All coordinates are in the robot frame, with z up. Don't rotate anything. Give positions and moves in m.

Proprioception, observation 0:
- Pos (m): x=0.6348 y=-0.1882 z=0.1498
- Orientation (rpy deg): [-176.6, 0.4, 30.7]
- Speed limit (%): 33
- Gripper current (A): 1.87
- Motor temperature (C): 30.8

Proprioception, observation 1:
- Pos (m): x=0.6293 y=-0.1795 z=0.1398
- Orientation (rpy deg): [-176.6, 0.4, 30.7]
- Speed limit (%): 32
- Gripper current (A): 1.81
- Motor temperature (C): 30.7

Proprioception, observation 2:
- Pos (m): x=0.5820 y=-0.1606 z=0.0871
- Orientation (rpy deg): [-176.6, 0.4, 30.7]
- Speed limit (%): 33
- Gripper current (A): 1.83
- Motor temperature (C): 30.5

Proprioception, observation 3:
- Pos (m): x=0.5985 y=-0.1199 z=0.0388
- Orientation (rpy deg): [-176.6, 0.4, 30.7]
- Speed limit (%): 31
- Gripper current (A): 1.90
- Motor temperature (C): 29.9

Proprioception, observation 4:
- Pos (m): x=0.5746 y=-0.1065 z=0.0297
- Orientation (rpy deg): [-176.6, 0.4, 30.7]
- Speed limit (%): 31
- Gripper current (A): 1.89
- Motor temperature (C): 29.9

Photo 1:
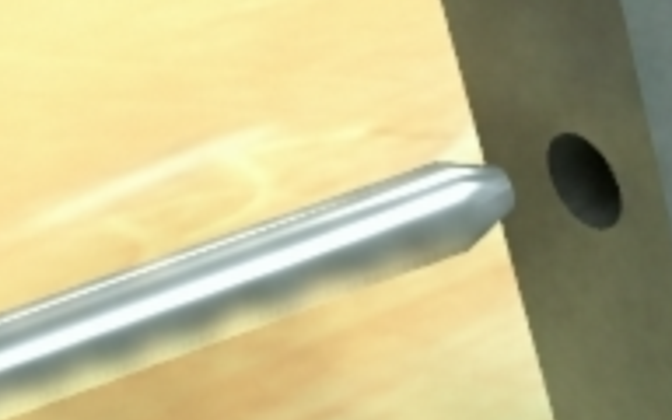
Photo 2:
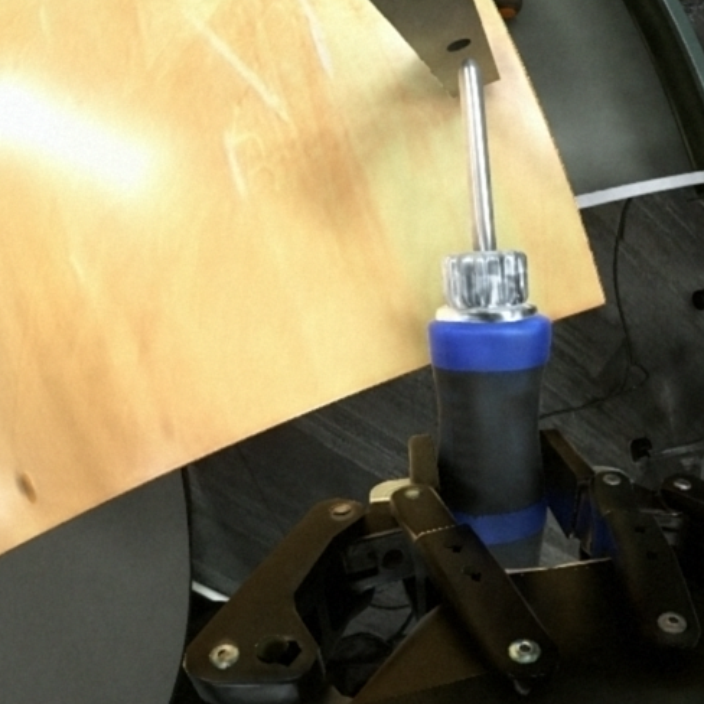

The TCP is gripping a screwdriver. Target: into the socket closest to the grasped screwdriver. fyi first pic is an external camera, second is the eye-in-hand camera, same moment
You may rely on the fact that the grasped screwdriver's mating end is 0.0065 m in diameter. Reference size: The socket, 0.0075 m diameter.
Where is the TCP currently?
x=0.5746 y=-0.1065 z=0.0297

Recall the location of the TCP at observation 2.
x=0.5820 y=-0.1606 z=0.0871
